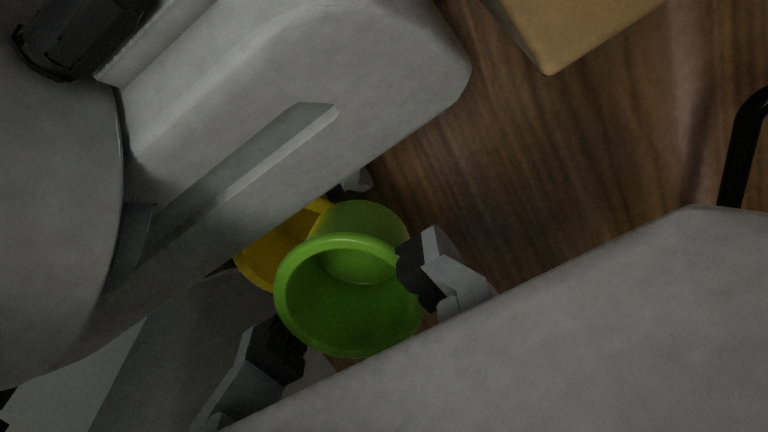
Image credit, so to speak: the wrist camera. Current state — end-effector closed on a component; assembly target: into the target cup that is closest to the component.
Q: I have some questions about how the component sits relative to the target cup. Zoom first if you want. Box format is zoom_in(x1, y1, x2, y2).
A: zoom_in(120, 2, 550, 432)
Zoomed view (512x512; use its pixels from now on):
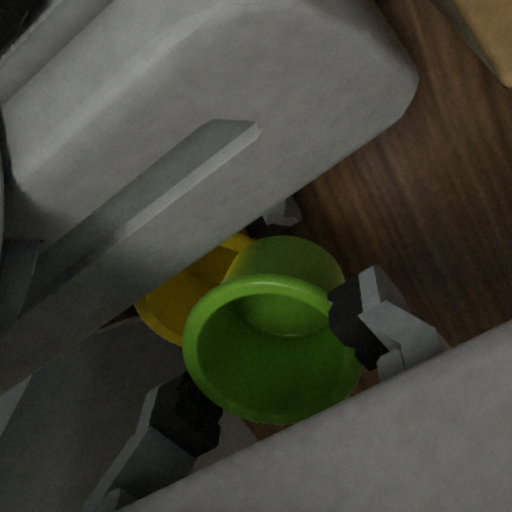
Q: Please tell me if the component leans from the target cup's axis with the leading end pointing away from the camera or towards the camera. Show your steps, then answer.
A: If it were straight, the component would be seen about 39° from end-on
It's seen about 32° from end-on
Its back end leans 39 - 32 = 7° towards the camera, so its leading end points away from the camera
So: Away
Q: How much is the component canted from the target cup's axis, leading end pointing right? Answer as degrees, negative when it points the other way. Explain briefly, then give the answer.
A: Leading end at (286, 287)
30 mm back along its center line: (274, 342)
If it were straight, that would be at (282, 352)
The difference has a component of 9.7 px left
At about 3.47 px/mm, that's 9.7 / 3.47 = 2.8 mm
Its back end leans asin(2.8 / 30) = 5° that way, so its leading end points right
So: 5
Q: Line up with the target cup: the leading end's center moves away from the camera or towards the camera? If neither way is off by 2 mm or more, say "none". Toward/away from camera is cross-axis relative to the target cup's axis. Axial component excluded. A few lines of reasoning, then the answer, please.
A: Leading end at (286, 287), target cup at (209, 298)
Gap along the axis ≈ 4.3 mm
Pushed straight in, it lands at (286, 280)
Its miss has a component of 28.1 px towards the camera
Scale that way ≈ 2.27 px/mm
Offset = 28.1 / 2.27 = 12.4 mm
So: Away
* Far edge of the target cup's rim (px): (205, 344)
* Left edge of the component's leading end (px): (227, 277)
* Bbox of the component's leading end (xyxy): [227, 234, 345, 336]
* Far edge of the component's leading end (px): (277, 335)
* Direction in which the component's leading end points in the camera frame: [0.07, -0.47, 0.88]
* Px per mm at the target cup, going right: 2.9
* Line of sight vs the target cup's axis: 41°
